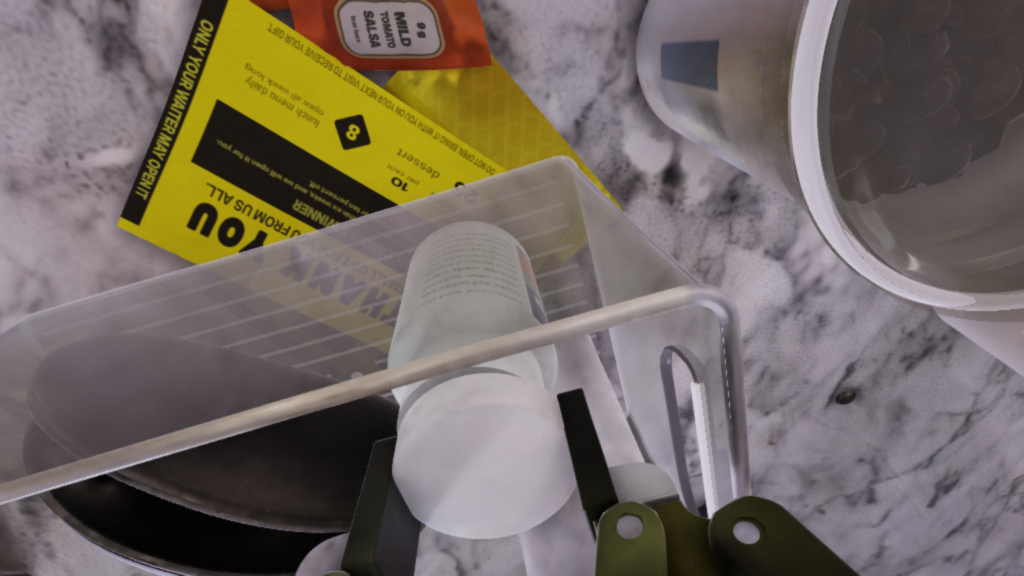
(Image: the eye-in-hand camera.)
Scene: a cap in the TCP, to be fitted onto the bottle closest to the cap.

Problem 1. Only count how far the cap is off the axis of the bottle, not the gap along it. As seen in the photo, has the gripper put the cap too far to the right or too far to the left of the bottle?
It has put it too far to the right.

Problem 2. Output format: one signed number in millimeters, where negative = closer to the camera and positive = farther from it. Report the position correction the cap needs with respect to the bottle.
-4.5

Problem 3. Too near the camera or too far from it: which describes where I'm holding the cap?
Too far from it.

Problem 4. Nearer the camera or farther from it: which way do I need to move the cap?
Nearer the camera.
